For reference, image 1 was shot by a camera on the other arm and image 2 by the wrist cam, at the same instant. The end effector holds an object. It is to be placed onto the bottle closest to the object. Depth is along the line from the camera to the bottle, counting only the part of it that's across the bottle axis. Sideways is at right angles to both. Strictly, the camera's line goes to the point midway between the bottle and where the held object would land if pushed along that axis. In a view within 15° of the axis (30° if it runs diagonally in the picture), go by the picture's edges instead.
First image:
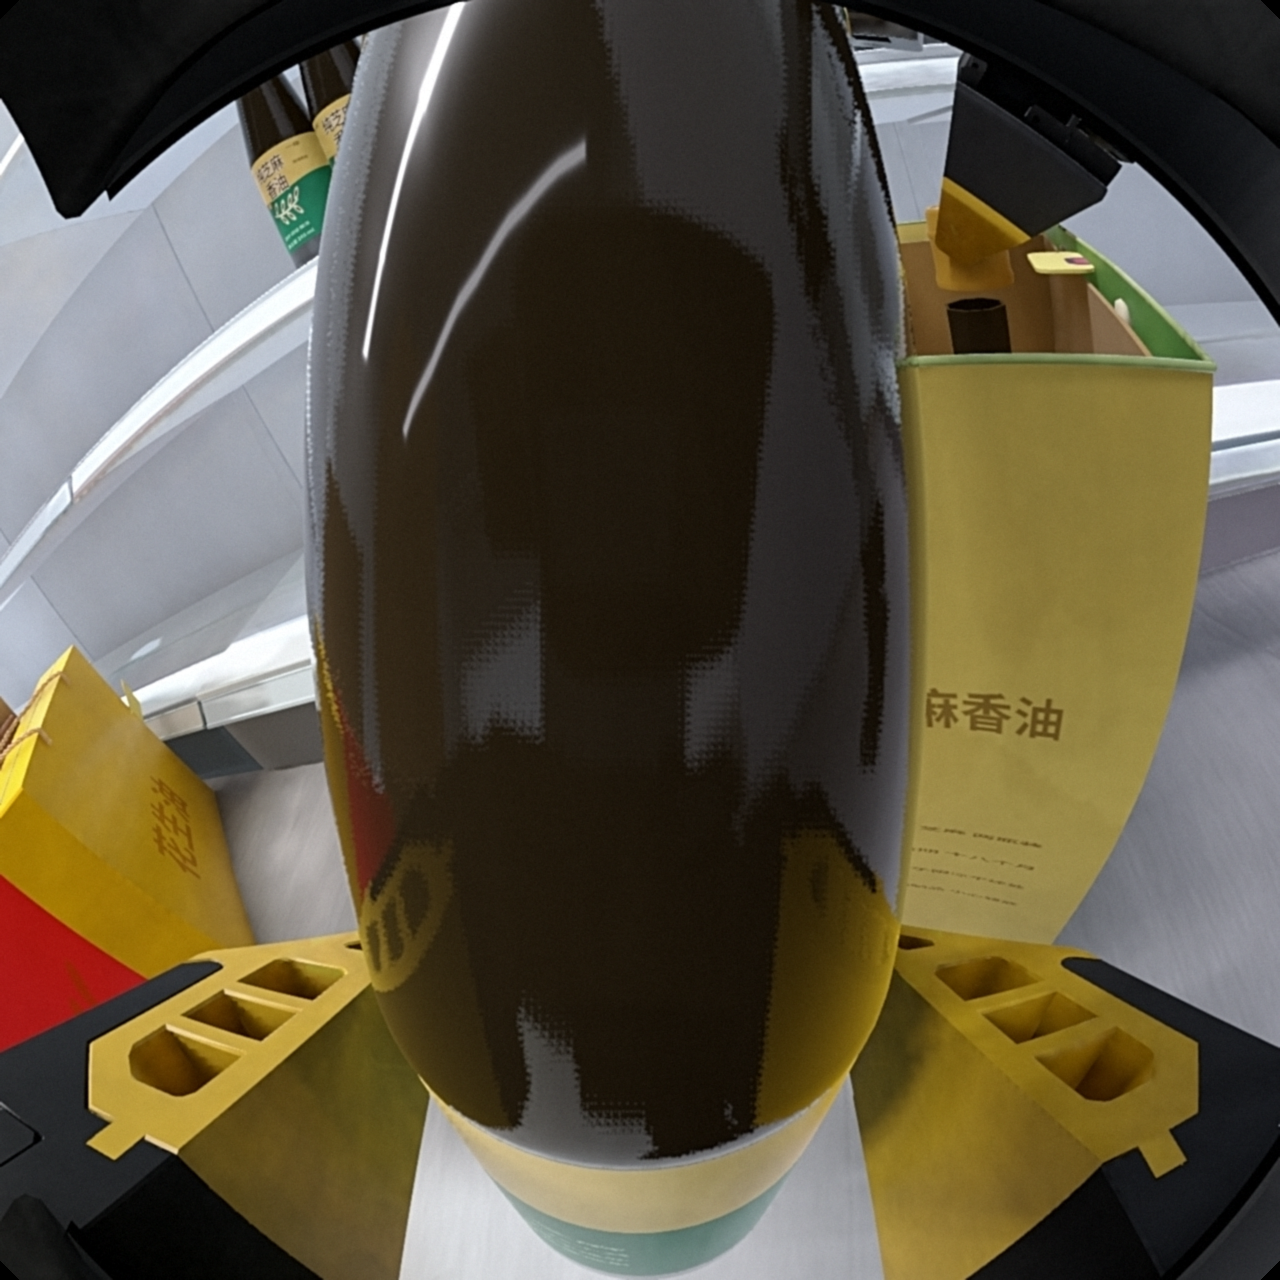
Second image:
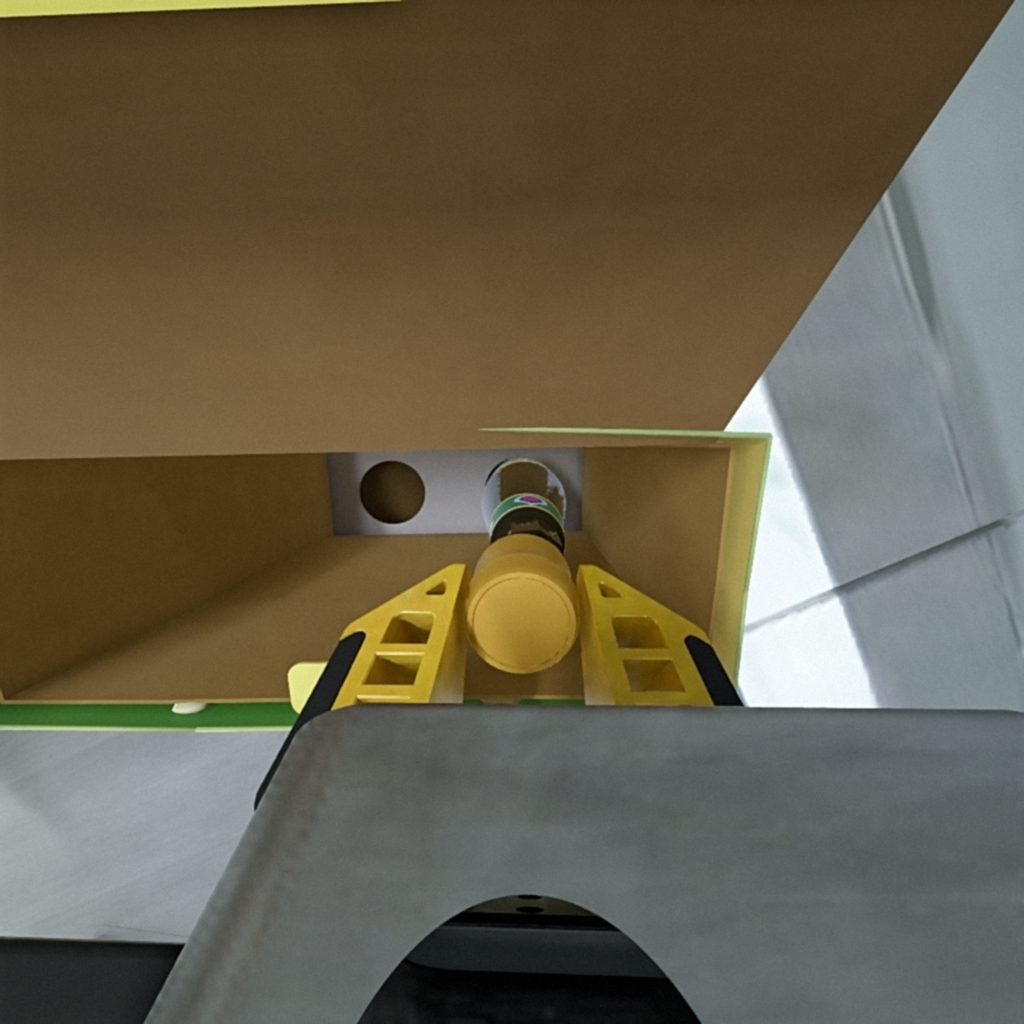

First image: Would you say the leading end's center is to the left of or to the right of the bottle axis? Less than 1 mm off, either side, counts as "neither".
Right
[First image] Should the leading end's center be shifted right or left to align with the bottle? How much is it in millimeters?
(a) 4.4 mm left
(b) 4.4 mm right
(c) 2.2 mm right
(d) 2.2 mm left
d
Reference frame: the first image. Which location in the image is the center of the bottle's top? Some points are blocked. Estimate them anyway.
[974, 304]
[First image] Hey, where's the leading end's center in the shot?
[975, 282]
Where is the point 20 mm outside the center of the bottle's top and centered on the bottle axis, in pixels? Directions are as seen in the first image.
[966, 259]
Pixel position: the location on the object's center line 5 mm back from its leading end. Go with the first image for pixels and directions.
[973, 271]
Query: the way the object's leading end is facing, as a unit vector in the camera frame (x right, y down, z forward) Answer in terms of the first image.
[0.34, 0.72, 0.60]
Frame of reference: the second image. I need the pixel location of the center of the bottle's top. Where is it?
[529, 564]
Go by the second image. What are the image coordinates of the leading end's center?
[522, 579]
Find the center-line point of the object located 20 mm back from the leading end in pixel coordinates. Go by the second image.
[521, 603]
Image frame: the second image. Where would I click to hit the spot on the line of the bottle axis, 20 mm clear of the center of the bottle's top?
[531, 583]
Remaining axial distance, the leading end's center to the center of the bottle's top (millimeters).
10.3 mm
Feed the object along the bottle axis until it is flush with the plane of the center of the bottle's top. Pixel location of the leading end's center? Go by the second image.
[522, 570]
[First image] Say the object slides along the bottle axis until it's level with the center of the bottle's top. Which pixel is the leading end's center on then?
[979, 305]
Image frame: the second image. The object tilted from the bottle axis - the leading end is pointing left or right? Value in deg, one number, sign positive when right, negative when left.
1
